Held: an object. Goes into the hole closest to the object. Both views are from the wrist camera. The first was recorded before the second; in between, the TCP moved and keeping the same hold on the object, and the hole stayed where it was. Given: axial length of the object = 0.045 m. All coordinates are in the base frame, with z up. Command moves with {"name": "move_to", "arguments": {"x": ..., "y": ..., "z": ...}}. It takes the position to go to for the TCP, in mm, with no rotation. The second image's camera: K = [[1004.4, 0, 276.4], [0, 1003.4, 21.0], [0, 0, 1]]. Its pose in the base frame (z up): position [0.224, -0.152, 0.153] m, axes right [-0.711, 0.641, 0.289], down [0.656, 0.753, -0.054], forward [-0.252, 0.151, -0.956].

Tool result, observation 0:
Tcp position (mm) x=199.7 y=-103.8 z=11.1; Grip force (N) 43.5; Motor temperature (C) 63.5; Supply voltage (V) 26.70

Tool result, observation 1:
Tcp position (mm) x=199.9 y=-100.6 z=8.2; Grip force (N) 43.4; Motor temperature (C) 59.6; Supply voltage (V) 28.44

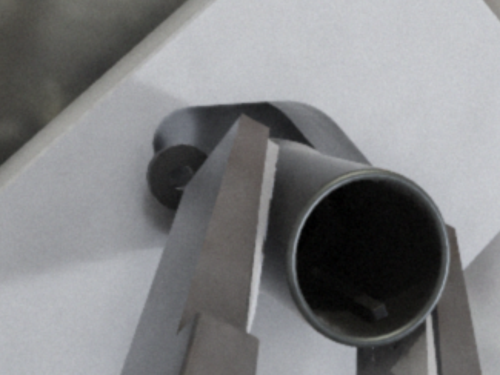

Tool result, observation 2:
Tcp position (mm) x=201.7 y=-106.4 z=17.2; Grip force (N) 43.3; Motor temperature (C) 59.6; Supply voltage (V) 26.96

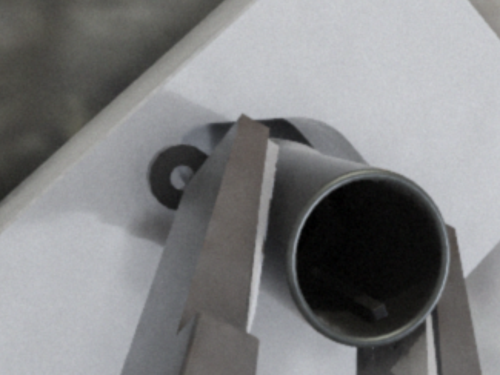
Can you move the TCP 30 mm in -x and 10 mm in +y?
{"name": "move_to", "arguments": {"x": 171.7, "y": -96.4, "z": 17.2}}

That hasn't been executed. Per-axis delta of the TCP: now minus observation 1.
x=1.8 y=-5.8 z=9.0
